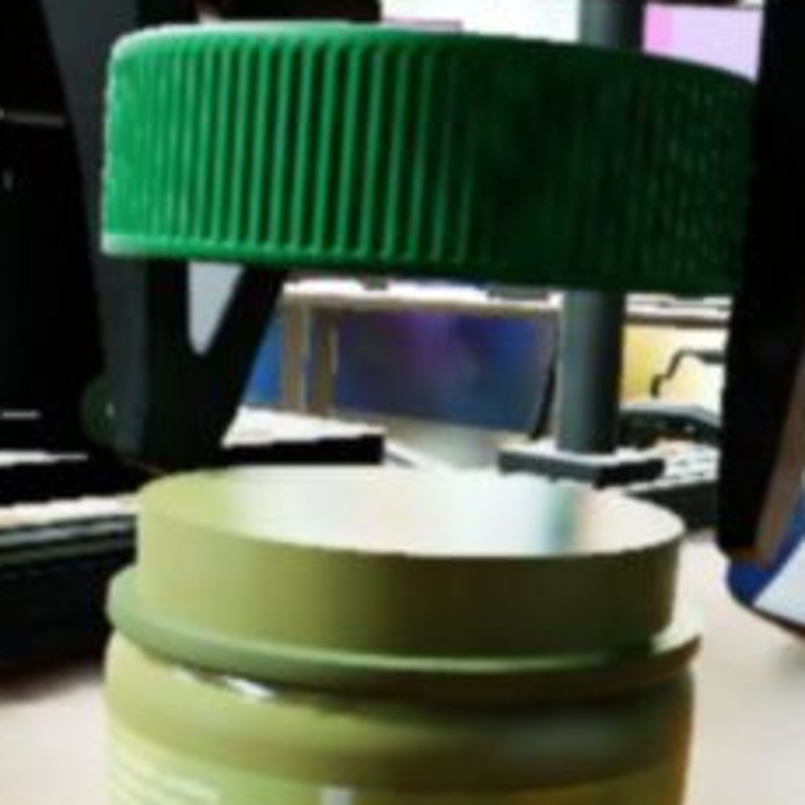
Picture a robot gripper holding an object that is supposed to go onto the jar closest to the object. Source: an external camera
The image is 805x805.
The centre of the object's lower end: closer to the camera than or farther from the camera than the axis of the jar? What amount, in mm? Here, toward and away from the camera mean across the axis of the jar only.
Unclear from this view: somewhere between 7.0 mm closer and 4.0 mm farther. A closer look or another angle would help.

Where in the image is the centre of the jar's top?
(410, 504)

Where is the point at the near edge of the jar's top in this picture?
(407, 554)

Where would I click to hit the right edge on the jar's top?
(684, 520)

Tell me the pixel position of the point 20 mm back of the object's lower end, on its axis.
(440, 69)

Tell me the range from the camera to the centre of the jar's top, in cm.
18.5 cm

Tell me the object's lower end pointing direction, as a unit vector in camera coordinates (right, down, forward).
[-0.07, 0.95, 0.31]

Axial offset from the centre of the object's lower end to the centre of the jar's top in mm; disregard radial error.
24.0 mm

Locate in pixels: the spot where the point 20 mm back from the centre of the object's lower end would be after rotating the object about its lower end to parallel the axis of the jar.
(437, 68)

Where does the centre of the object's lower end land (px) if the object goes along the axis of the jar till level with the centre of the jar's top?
(410, 504)
